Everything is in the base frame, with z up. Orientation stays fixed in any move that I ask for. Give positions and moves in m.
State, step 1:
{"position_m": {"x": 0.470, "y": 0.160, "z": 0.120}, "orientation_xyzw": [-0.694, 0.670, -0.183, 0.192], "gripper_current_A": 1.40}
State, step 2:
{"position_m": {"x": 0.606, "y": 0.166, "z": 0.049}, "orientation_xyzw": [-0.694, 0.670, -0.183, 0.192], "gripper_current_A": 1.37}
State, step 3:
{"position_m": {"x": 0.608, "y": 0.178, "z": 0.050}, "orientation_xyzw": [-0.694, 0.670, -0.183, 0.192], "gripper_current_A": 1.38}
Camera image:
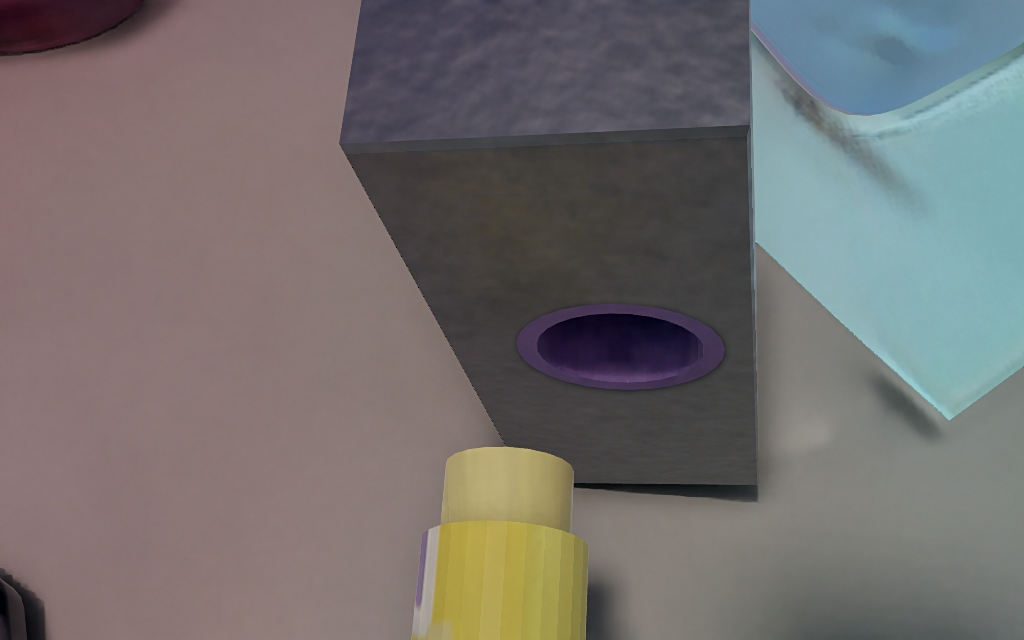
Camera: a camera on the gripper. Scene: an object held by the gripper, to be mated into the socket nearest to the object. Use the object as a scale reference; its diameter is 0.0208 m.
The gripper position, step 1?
{"x": 0.470, "y": 0.160, "z": 0.120}
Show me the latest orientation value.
[-0.694, 0.670, -0.183, 0.192]
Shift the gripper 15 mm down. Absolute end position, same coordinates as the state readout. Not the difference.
{"x": 0.608, "y": 0.178, "z": 0.035}
